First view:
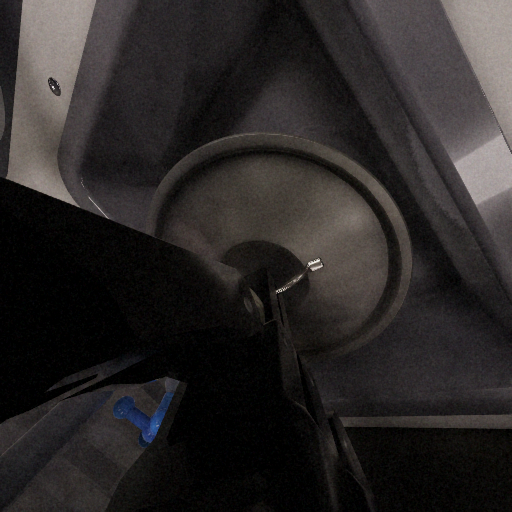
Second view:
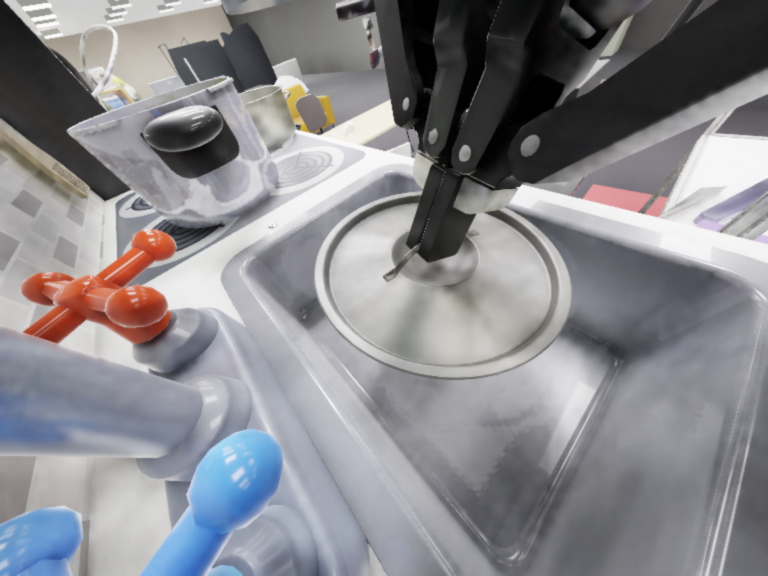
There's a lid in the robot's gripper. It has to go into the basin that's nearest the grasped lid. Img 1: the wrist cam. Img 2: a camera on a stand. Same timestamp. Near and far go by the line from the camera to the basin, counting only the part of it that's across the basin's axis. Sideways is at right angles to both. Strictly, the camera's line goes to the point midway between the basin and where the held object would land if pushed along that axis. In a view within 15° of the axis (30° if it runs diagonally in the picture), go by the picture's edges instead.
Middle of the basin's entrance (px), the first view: x=264, y=262
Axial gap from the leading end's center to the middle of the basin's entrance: 6.8 mm
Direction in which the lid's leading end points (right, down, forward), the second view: [0.05, 0.61, 0.79]
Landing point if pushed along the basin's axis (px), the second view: x=432, y=273
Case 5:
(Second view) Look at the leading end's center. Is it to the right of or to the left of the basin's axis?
Right
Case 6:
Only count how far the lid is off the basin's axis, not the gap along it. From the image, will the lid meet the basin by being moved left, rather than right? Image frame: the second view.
Yes
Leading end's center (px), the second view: x=432, y=265
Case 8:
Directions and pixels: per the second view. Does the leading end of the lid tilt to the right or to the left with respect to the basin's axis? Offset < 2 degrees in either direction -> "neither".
Left
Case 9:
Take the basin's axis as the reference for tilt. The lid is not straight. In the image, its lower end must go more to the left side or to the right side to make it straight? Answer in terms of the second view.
right
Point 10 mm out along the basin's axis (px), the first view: x=258, y=272
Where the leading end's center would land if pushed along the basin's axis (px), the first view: x=268, y=264
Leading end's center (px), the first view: x=264, y=271
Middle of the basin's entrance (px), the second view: x=428, y=273
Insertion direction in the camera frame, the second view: [0.17, 0.61, 0.77]
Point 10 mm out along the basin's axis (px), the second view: x=427, y=260
